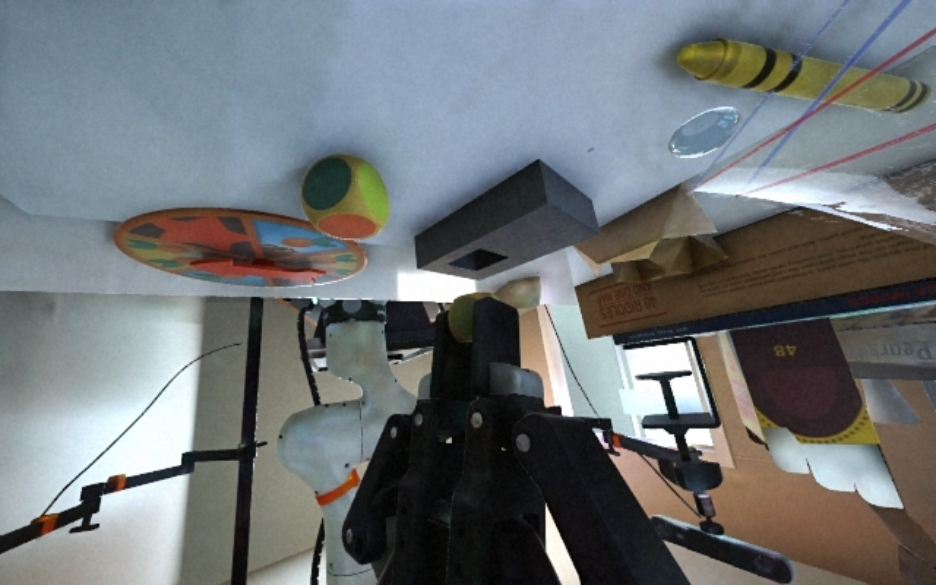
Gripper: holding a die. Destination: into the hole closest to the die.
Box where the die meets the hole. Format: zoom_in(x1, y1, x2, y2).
zoom_in(380, 210, 530, 360)
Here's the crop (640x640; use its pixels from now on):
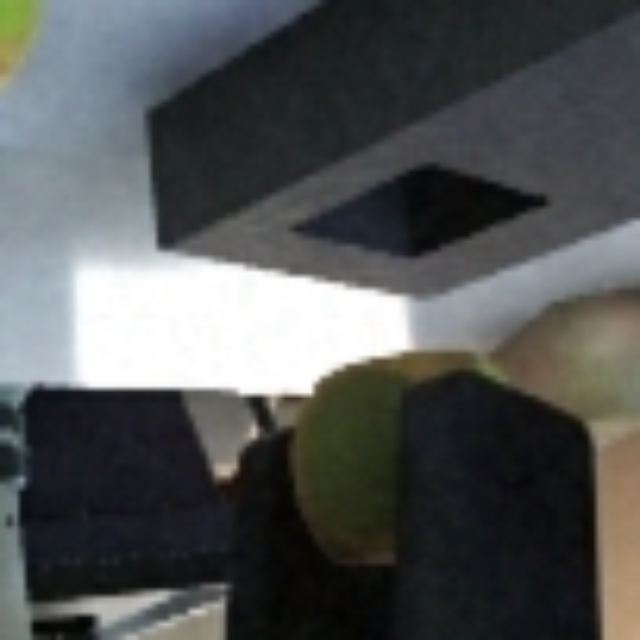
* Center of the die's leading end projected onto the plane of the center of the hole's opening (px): [384, 221]
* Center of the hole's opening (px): [420, 215]
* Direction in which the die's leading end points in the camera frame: [-0.12, -0.96, 0.26]
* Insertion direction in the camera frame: [-0.12, -0.96, 0.25]

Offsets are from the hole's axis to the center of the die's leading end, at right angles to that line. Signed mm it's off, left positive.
4 mm

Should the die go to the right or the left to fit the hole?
It should go to the right.

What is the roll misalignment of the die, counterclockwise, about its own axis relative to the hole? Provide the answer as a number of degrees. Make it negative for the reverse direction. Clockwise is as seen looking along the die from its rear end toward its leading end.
-15
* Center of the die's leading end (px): [404, 373]
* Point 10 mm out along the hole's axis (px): [432, 303]
